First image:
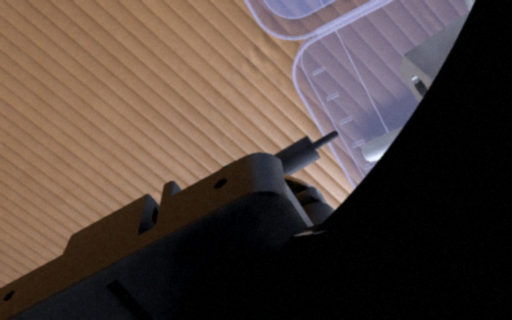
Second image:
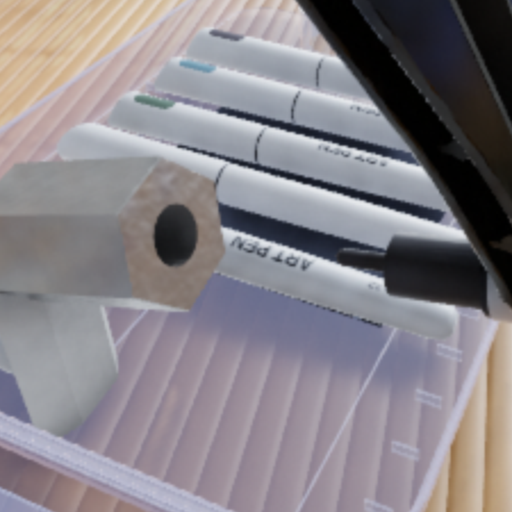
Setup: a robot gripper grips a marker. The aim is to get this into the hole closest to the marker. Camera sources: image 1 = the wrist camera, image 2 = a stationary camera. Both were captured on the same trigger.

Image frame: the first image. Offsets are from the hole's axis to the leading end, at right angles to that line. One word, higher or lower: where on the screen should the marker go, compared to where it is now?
lower
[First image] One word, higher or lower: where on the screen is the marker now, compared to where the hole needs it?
higher
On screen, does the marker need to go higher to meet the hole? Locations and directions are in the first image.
No
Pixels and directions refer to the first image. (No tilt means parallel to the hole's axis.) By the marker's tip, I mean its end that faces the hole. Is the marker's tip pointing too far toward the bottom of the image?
Yes
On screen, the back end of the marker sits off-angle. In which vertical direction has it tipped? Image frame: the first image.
Up
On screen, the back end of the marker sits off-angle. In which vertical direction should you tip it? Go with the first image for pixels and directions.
Down
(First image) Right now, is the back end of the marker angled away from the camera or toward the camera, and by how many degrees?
Away from the camera, 5 degrees
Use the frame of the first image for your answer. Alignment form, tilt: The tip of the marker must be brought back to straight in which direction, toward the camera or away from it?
The tip must be brought back 5° away from the camera.
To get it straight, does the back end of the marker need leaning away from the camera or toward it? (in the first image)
Toward the camera
